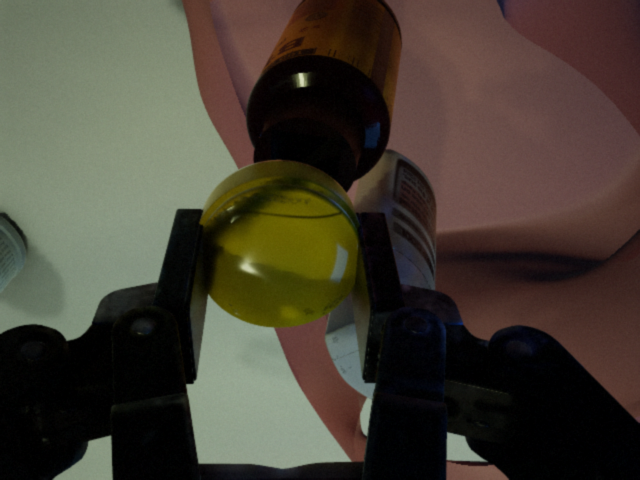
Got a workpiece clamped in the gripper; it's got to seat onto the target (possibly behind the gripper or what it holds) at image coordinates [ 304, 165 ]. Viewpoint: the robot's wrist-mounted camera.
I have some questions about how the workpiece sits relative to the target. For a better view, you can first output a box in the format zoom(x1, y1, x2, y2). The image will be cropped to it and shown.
zoom(40, 0, 420, 380)
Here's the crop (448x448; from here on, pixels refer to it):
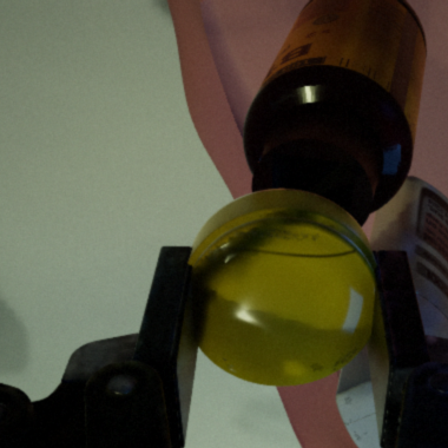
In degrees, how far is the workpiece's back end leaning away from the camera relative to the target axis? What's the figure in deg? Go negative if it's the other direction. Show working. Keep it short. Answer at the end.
Leading end at (281, 274)
10 mm back along its center line: (282, 298)
If it were straight, that would be at (272, 303)
The difference has a component of 6.6 px towards the camera
At about 3.71 px/mm, that's 6.6 / 3.71 = 1.8 mm
Its back end leans asin(1.8 / 10) = 10° that way, so its leading end points away from the camera
So: -10
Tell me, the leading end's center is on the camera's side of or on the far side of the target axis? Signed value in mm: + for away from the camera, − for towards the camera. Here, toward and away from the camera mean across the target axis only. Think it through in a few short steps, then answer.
Leading end at (281, 274), target at (311, 194)
Gap along the axis ≈ 39.9 mm
Pushed straight on, it lands at (312, 181)
Its miss has a component of 12.5 px towards the camera
Scale that way ≈ 3.32 px/mm
Offset = 12.5 / 3.32 = 3.8 mm
So: -3.8
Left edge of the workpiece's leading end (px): (189, 252)
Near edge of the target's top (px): (328, 142)
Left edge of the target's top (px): (252, 174)
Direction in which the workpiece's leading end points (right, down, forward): [-0.07, -0.51, 0.86]
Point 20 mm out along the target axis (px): (297, 237)
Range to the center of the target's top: 20.4 cm
